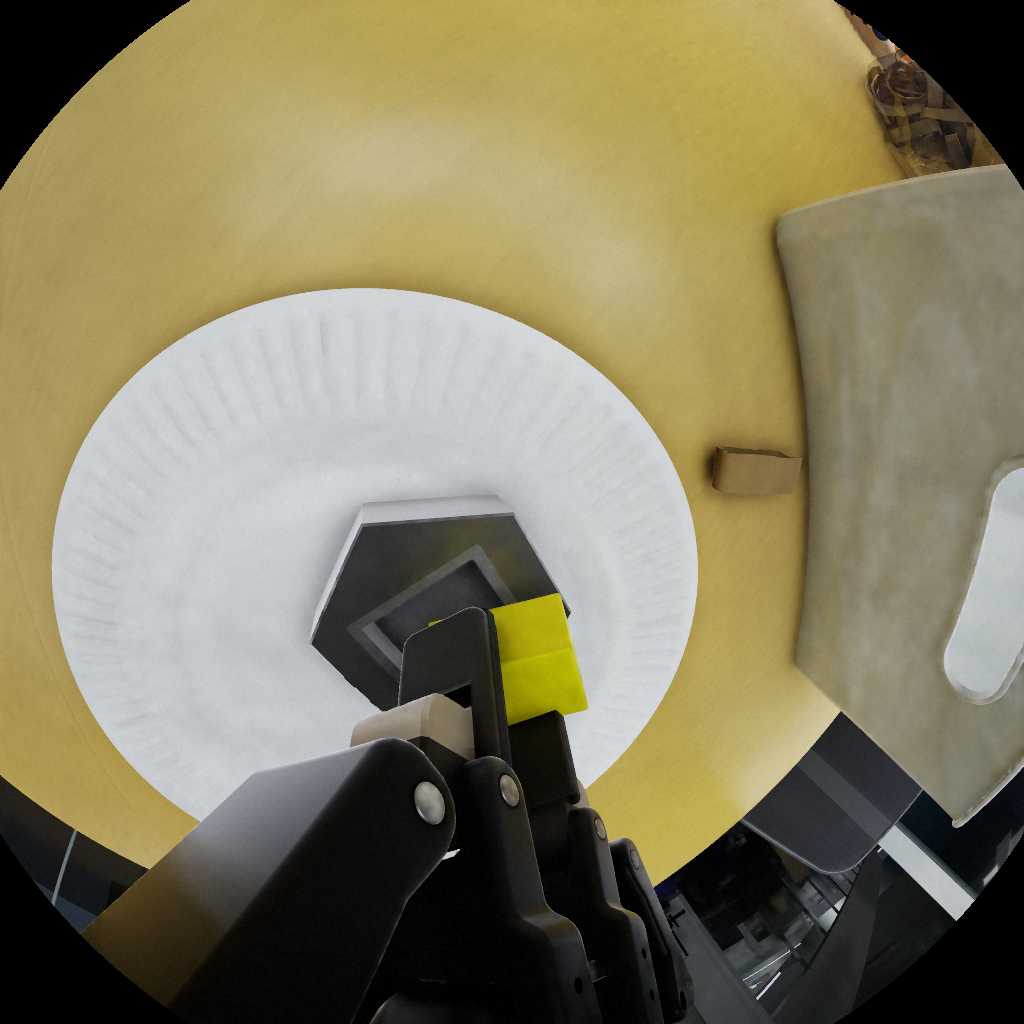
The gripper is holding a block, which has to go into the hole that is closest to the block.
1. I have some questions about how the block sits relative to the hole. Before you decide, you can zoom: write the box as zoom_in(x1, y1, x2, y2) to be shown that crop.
zoom_in(190, 390, 680, 880)
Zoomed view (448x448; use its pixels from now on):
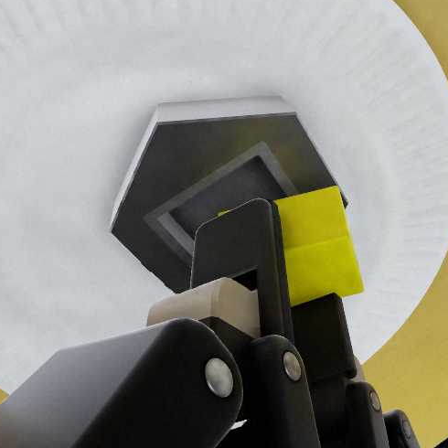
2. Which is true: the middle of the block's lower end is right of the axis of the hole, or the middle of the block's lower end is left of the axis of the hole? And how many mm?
Right, 14.0 mm
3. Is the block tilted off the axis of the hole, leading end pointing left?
No
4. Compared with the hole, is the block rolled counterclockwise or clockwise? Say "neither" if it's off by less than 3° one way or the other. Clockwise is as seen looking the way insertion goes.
Clockwise
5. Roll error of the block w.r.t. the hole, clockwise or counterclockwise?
Clockwise
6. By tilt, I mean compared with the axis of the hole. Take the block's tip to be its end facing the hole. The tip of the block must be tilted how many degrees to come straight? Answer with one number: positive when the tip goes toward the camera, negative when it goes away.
-9°
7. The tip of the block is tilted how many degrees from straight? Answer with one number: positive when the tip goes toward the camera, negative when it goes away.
+9°
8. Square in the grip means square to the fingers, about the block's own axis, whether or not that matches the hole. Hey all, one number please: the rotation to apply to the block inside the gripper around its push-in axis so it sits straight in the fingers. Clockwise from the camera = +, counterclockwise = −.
-15°
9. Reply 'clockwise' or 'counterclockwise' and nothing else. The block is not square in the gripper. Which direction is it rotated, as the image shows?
clockwise
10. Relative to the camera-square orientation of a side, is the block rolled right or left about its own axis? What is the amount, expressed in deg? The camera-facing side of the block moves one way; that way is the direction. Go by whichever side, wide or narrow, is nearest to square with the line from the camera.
Left, 13°
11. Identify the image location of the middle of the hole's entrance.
[233, 221]
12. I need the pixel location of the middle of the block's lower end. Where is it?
[289, 230]
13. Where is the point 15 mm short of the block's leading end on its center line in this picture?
[293, 274]
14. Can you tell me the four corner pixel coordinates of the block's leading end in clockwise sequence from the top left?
[217, 211], [337, 183], [354, 244], [251, 266]
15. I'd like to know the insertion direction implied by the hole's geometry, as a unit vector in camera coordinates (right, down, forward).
[-0.29, -0.31, 0.91]
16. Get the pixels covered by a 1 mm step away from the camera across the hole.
2.8
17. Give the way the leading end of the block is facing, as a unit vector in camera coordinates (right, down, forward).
[-0.06, -0.52, 0.85]
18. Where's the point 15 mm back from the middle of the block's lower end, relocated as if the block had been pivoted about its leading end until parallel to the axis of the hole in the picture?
[307, 264]
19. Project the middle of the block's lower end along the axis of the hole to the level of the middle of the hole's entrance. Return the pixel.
[279, 210]
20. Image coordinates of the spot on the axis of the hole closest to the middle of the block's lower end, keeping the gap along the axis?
[239, 242]
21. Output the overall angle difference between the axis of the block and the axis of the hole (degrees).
18°
